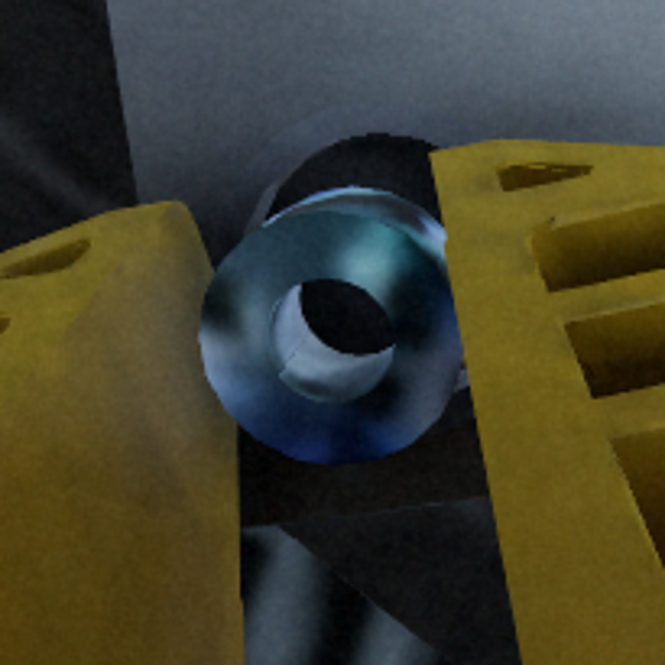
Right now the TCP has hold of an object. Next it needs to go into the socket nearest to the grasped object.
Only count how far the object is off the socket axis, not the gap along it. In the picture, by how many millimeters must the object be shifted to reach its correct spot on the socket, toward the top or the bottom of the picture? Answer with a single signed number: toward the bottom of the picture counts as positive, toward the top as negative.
-1.2 mm
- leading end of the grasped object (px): (357, 299)
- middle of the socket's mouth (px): (379, 275)
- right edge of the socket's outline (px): (524, 275)
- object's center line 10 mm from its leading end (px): (336, 330)
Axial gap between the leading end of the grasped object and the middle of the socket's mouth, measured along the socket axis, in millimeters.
Can't tell exactly when looking along the axis: about 2 to 13 mm. A side view would settle it.
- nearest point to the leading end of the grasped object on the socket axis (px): (374, 283)
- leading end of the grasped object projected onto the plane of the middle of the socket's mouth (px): (364, 290)
